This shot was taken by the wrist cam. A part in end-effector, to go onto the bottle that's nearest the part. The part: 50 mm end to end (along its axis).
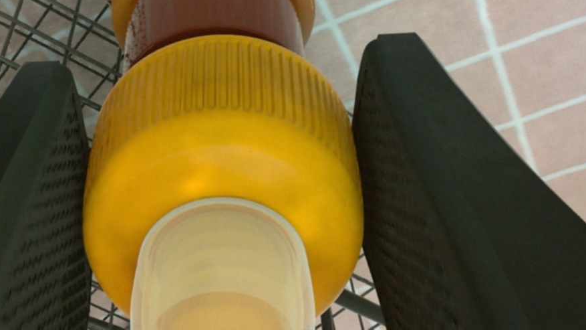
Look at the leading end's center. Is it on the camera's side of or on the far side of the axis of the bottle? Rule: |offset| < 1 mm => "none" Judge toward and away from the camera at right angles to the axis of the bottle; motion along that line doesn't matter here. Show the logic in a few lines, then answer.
Leading end at (222, 151), bottle at (214, 101)
Gap along the axis ≈ 6.5 mm
Pushed straight on, it lands at (221, 116)
Its miss has a component of 15.6 px away from the camera
Scale that way ≈ 5.62 px/mm
Offset = 15.6 / 5.62 = 2.8 mm
Answer: Far side

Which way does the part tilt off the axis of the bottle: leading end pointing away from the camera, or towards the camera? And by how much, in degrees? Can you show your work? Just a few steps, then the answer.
If it were straight, the part would be seen about 46° from end-on
It's seen about 32° from end-on
Its rear end leans 46 - 32 = 14° towards the camera, so its leading end points away from the camera
Answer: Away, 14 degrees

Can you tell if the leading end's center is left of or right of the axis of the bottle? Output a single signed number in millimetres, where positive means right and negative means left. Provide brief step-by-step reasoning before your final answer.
Leading end at (222, 151), bottle at (214, 101)
Gap along the axis ≈ 6.5 mm
Pushed straight on, it lands at (221, 116)
Its miss has a component of 5.6 px right
Scale that way ≈ 7.61 px/mm
Offset = 5.6 / 7.61 = 0.7 mm
Answer: 0.7

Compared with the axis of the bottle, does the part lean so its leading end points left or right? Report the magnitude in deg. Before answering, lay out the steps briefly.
Leading end at (222, 151)
20 mm back along its center line: (224, 254)
If it were straight, that would be at (228, 287)
The difference has a component of 2.7 px left
At about 9.58 px/mm, that's 2.7 / 9.58 = 0.3 mm
Its rear end leans asin(0.3 / 20) = 1° that way, so its leading end points right
Answer: Right, 1 degree
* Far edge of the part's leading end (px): (225, 253)
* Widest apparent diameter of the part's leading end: 258 px
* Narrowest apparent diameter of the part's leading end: 220 px
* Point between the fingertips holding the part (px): (221, 118)
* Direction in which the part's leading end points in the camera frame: [0.02, -0.45, 0.89]
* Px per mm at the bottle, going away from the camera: 5.7
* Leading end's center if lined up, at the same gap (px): (216, 136)
